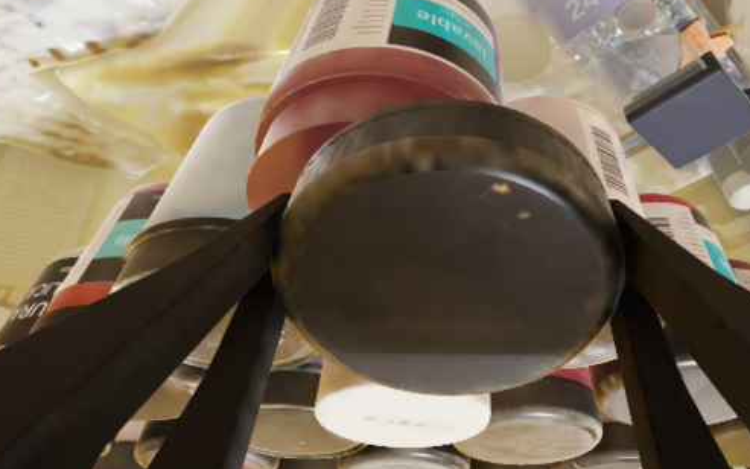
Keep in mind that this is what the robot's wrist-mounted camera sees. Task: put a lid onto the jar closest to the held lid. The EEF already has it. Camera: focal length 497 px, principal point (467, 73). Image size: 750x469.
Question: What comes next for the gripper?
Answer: Tilt the lid's rear end 11° away from the camera, pivoting on its leading end. Shift the lid 18 mm left and 10 mm away from the camera. Then push it straight on.

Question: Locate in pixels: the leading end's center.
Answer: (450, 237)

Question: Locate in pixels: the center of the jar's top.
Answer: (373, 211)

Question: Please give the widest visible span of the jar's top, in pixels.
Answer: 253

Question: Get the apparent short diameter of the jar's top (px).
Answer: 154

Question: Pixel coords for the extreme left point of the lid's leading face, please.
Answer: (290, 221)

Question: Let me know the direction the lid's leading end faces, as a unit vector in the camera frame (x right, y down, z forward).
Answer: [0.00, -0.44, 0.90]

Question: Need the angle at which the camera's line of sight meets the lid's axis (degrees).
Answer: 45

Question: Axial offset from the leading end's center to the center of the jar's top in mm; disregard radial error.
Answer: 13 mm

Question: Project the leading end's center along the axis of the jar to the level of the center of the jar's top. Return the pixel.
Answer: (452, 190)

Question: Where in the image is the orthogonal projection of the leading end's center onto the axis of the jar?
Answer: (365, 257)
